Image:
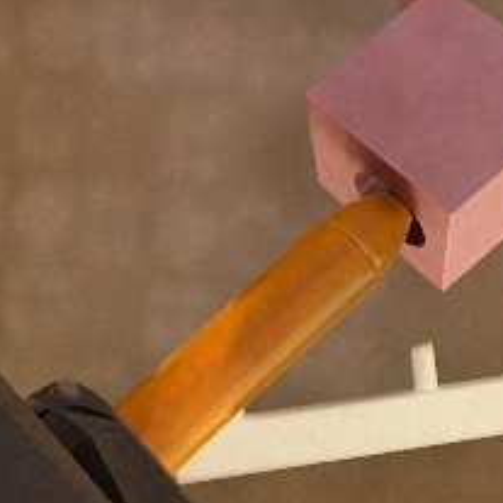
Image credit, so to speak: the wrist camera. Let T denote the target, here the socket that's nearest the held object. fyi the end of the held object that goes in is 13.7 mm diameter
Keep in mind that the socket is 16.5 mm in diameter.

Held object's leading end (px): (396, 206)
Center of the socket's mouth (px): (388, 210)
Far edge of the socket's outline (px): (377, 219)
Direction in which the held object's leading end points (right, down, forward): [0.75, -0.65, 0.14]
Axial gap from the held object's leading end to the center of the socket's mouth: 1 mm
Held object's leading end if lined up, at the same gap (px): (383, 215)
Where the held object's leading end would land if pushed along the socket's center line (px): (402, 201)
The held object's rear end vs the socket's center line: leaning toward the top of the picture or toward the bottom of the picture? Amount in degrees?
Down, 1.9°
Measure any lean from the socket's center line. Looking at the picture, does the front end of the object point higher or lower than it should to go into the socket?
higher
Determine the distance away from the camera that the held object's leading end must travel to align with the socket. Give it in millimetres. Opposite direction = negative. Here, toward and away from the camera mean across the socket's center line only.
+8
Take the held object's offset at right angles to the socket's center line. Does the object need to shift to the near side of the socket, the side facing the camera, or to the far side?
far
